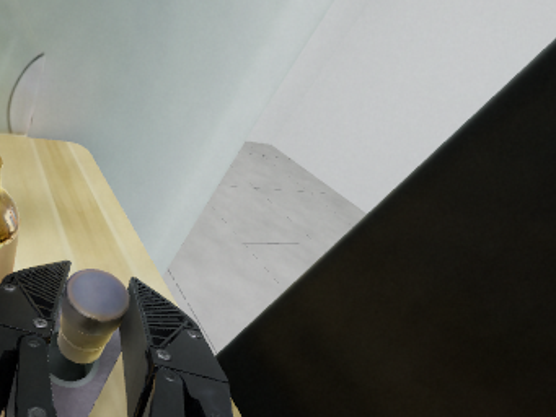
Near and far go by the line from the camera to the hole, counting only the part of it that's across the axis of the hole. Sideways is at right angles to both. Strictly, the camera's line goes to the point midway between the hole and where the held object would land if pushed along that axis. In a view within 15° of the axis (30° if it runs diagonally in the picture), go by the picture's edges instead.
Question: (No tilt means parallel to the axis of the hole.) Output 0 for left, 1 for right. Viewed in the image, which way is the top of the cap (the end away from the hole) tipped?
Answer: 0
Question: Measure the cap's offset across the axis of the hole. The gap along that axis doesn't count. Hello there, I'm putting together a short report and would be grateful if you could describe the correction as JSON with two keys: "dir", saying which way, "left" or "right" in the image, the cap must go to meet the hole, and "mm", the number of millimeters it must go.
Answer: {"dir": "left", "mm": 3.3}
